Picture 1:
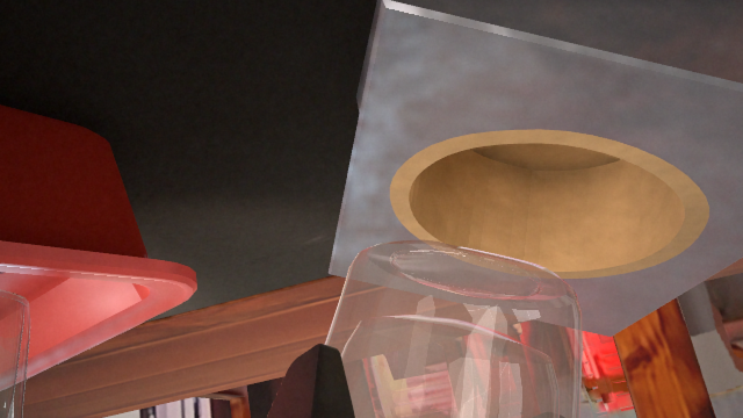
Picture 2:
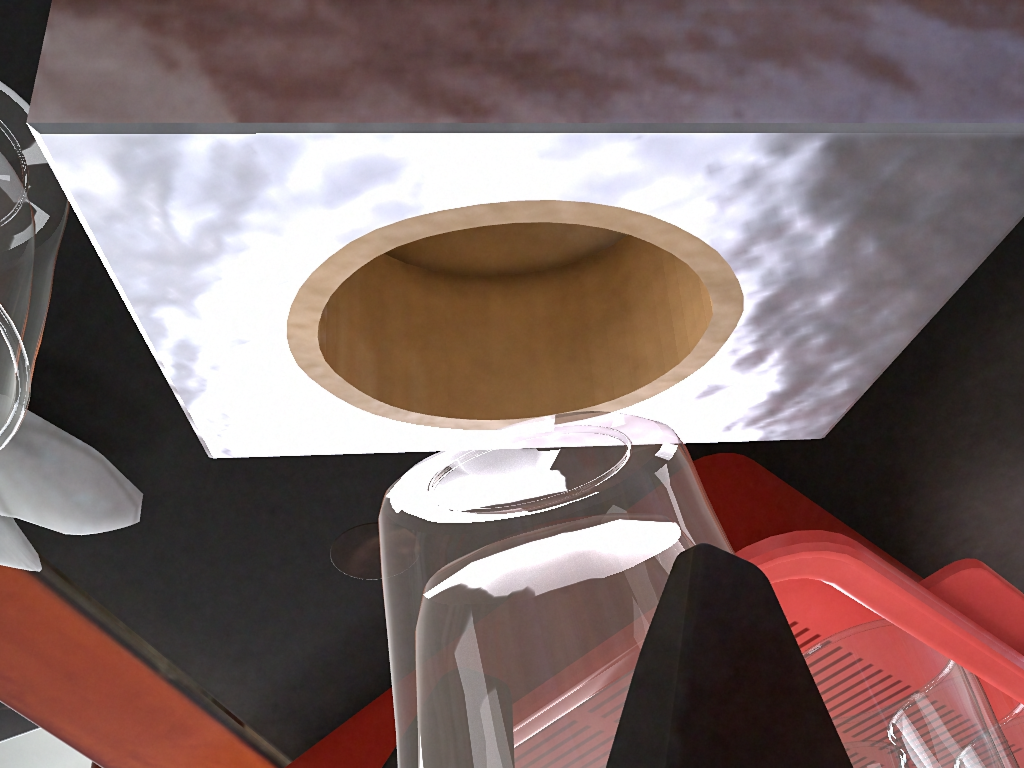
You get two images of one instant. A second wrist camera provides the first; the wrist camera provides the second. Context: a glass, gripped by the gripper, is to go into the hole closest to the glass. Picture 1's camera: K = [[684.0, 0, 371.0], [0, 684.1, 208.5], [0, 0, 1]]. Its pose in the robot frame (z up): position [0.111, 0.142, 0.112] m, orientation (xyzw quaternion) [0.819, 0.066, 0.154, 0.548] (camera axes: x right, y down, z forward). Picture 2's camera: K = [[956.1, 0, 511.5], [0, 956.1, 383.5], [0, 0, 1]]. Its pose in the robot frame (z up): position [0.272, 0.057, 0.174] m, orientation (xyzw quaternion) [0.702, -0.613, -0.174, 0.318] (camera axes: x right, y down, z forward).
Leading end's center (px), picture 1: (465, 271)
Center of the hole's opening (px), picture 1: (538, 217)
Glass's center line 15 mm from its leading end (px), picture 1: (452, 344)
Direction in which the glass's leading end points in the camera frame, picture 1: [0.21, -0.92, 0.32]
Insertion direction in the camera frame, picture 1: [0.18, -0.87, 0.45]
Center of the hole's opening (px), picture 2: (515, 338)
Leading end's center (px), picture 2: (533, 467)
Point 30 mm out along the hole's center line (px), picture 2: (530, 542)
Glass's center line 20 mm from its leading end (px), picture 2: (564, 599)
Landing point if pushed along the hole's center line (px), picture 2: (526, 380)
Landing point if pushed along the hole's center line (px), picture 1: (474, 209)
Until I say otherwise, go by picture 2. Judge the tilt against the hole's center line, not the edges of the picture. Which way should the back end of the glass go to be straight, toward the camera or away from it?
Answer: Toward the camera, by 2°.
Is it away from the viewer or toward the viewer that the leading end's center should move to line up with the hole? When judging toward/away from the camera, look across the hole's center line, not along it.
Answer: Toward
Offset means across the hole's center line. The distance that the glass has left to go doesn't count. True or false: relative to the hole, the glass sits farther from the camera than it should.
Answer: True
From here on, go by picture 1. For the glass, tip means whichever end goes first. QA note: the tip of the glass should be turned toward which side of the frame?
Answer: Left
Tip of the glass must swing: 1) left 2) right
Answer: 1
